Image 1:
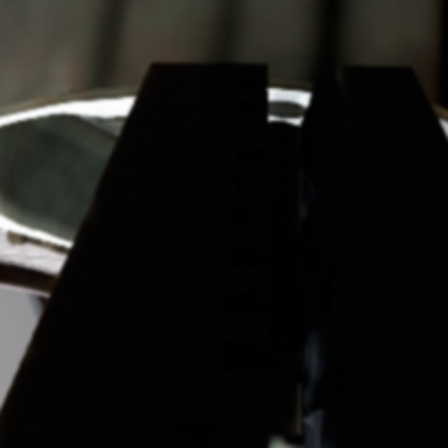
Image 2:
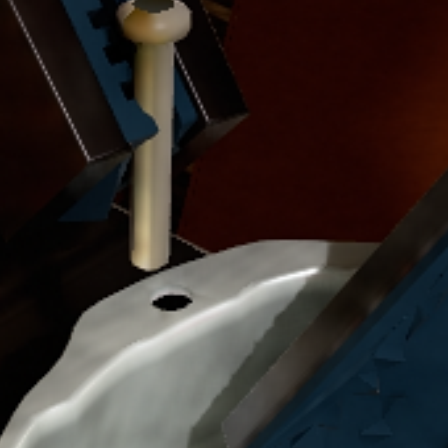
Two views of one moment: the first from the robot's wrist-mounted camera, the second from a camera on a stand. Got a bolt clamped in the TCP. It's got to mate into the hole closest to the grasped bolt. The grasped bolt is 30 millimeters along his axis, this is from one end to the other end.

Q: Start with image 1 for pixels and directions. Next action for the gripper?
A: Swing the bolt's rear end 5 degrees to the left, pivoting on its leading end. Shift the bolt 3.3 mm further from the camera. Then slide it straight in.
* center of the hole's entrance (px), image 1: [284, 109]
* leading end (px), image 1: [278, 125]
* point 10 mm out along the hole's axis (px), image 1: [273, 210]
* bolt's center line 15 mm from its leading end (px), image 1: [277, 288]
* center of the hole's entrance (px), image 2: [171, 298]
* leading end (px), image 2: [149, 263]
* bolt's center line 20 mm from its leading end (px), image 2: [152, 95]
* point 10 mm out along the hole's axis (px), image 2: [166, 220]
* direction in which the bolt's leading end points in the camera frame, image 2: [-0.01, 0.81, 0.59]
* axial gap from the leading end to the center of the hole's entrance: 2.9 mm
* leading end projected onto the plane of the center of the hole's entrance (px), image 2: [150, 285]
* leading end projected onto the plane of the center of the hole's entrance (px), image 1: [281, 96]

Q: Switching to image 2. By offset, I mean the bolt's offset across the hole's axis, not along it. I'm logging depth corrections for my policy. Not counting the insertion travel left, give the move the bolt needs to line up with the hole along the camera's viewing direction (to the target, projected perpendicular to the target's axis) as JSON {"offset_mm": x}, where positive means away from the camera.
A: {"offset_mm": -2.6}

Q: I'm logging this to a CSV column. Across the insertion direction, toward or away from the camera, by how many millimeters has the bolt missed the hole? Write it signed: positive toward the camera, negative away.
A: -2.6

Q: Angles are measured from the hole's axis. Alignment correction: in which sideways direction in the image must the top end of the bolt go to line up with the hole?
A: Left

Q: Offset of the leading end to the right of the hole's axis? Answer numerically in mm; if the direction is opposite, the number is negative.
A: -2.1
